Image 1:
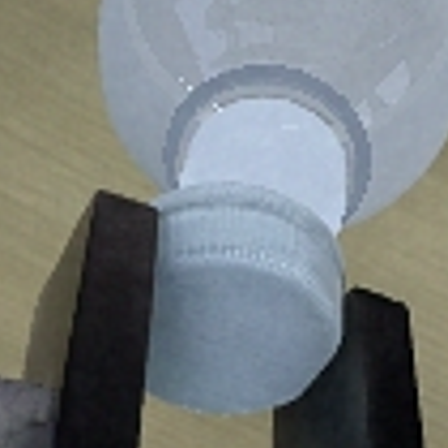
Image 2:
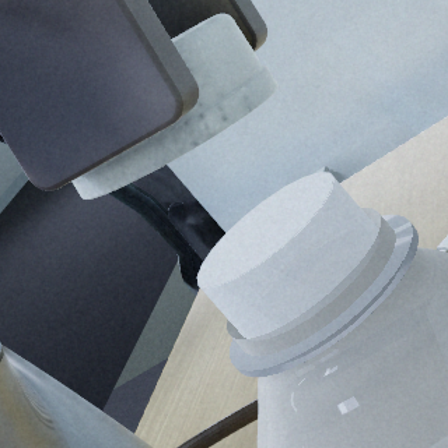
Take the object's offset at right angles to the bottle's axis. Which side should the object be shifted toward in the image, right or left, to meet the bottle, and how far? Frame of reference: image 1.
Right, 2.9 mm
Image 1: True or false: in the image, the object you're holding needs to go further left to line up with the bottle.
False
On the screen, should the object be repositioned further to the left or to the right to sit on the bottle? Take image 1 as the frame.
It should be repositioned further to the right.
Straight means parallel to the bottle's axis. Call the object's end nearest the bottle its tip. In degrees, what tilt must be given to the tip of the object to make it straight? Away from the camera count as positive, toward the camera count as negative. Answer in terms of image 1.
+10°
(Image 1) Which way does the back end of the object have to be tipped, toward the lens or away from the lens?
Toward the lens
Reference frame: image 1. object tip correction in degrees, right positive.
5
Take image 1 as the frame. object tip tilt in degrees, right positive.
-5
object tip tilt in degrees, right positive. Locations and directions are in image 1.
-5
